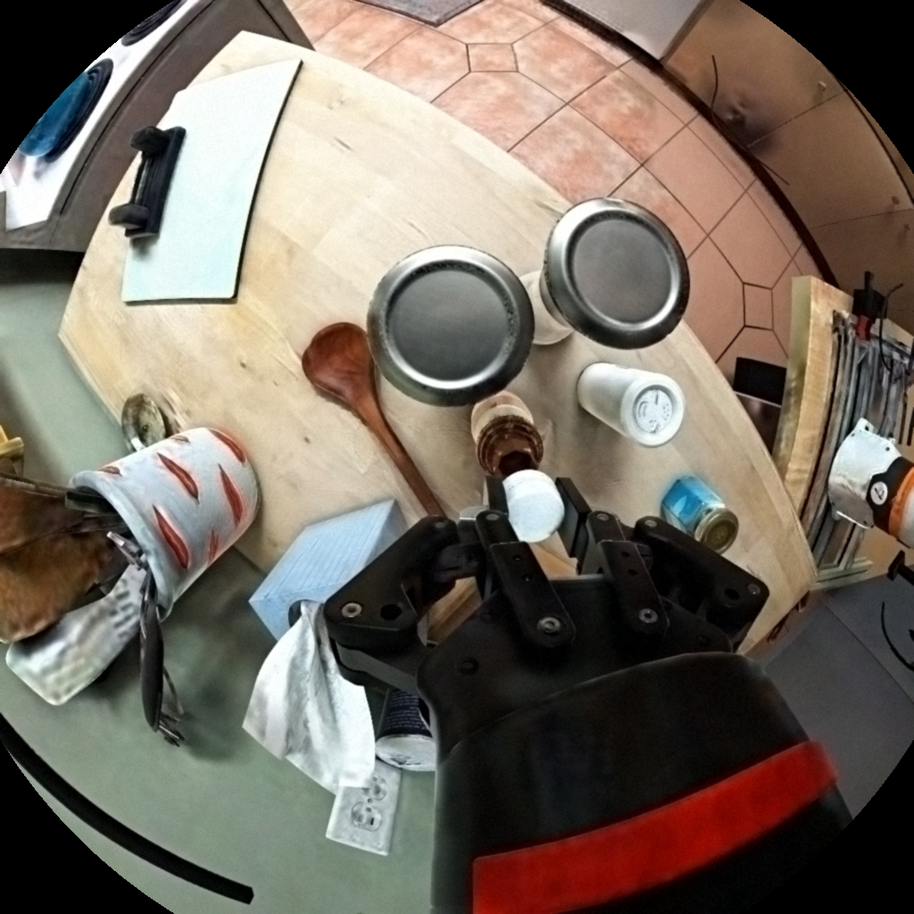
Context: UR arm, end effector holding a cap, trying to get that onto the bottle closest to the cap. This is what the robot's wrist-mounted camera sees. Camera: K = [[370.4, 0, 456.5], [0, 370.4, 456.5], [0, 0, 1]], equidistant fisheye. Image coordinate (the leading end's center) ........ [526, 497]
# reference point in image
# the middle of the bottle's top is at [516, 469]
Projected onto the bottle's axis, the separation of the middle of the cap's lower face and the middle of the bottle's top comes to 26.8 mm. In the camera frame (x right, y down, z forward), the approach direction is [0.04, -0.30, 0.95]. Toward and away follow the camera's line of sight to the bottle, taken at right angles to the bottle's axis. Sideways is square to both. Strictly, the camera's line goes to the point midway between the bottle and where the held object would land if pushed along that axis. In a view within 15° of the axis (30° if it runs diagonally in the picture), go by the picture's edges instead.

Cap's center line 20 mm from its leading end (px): [534, 519]
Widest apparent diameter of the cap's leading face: 62 px
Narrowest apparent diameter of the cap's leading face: 53 px
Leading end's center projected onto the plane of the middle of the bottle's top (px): [519, 477]
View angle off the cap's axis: 30°

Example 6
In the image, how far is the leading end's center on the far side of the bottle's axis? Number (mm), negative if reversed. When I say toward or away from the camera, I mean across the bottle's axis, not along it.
5
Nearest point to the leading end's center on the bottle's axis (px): [522, 488]

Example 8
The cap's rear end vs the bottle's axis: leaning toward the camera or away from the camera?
Away

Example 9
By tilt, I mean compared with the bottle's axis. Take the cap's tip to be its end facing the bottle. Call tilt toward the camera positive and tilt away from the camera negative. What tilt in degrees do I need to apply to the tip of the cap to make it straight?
-5°
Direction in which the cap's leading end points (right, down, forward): [0.00, -0.37, 0.93]
